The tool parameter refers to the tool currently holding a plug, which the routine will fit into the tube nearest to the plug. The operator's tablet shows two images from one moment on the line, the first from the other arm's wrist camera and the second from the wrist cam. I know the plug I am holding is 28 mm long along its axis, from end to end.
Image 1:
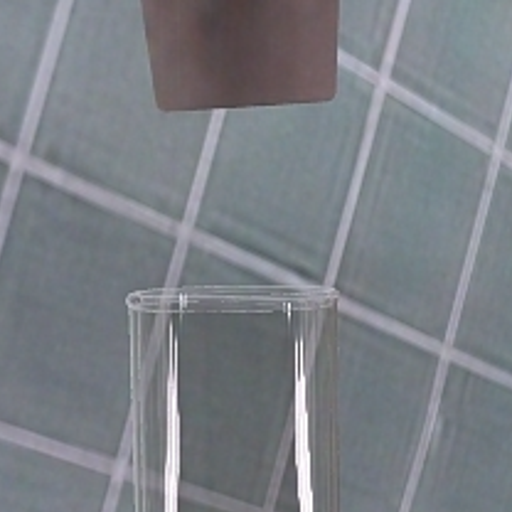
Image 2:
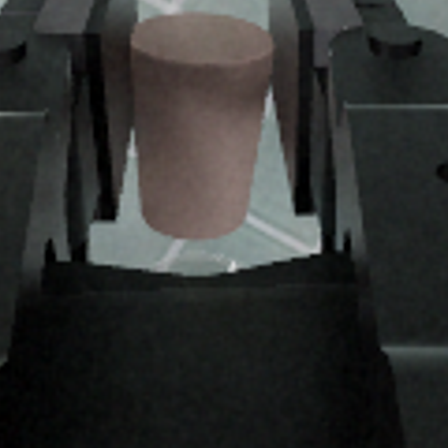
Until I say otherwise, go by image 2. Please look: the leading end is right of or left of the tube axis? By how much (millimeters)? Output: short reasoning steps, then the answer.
Leading end at (194, 213), tube at (206, 285)
Gap along the axis ≈ 16.1 mm
Pushed straight in, it lands at (181, 303)
Its miss has a component of 21.7 px left
Scale that way ≈ 6.44 px/mm
Offset = 21.7 / 6.44 = 3.4 mm
Answer: Left, 3.4 mm

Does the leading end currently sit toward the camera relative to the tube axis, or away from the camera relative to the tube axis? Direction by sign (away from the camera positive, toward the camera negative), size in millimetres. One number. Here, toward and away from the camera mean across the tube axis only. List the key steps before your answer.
Image 2: leading end at (194, 213), tube at (206, 285)
Image 1: leading end at (246, 106), tube at (232, 291)
Let g be the gap along the axis, d the offset away from image 2's camera, and s the offset to the right in image 2
s ≈ -3.4 mm
In image 2 it looks 10.0 mm out along the axis: 0.82 g + 0.58 d + 0.01 s = 10.0
In image 1 it looks 1.5 mm across the axis (right is positive): -0.71 d + 0.7 s = 1.5
Solving: g = 16.1 mm, d = -5.5 mm
Answer: -5.5
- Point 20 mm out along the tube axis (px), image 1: (228, 67)
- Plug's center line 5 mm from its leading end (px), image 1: (242, 46)
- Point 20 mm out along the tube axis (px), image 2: (222, 175)
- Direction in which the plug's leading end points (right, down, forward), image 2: [-0.08, 0.90, 0.44]
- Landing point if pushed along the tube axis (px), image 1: (249, 295)
